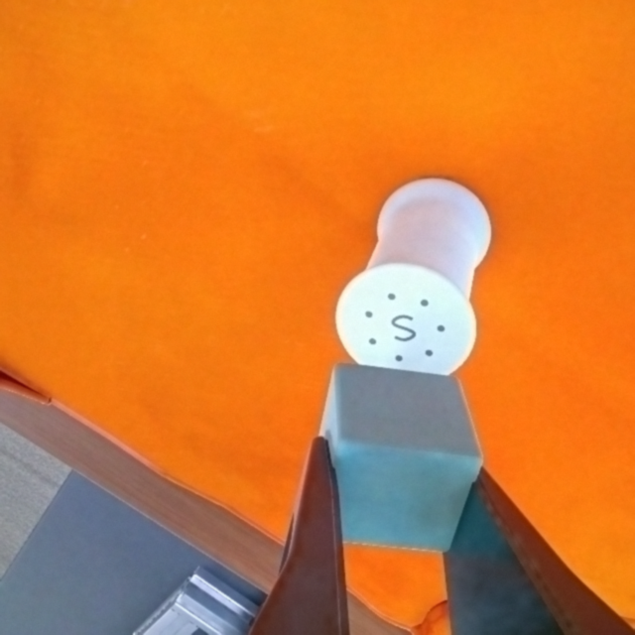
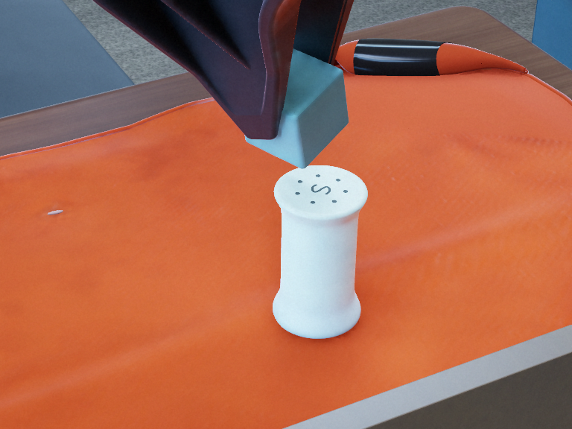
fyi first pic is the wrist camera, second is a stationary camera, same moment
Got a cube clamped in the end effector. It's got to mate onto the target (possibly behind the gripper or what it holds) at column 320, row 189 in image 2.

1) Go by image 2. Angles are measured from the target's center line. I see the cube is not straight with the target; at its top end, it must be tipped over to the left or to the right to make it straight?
It must be tipped to the right.
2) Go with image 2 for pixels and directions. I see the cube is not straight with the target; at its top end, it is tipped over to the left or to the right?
It is tipped to the left.
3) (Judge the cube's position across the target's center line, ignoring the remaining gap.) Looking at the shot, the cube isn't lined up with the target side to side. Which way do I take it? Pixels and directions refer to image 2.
Right
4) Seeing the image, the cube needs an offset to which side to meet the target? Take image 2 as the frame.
The right
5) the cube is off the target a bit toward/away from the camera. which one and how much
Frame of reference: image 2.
away, 4.3 mm
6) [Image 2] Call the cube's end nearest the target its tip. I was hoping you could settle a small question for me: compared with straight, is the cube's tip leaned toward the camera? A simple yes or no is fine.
No
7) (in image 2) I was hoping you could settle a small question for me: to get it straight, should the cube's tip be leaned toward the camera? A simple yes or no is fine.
Yes
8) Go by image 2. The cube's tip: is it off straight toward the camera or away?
Away, by 14°.
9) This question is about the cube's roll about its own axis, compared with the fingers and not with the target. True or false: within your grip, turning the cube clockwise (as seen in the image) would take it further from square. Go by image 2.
True
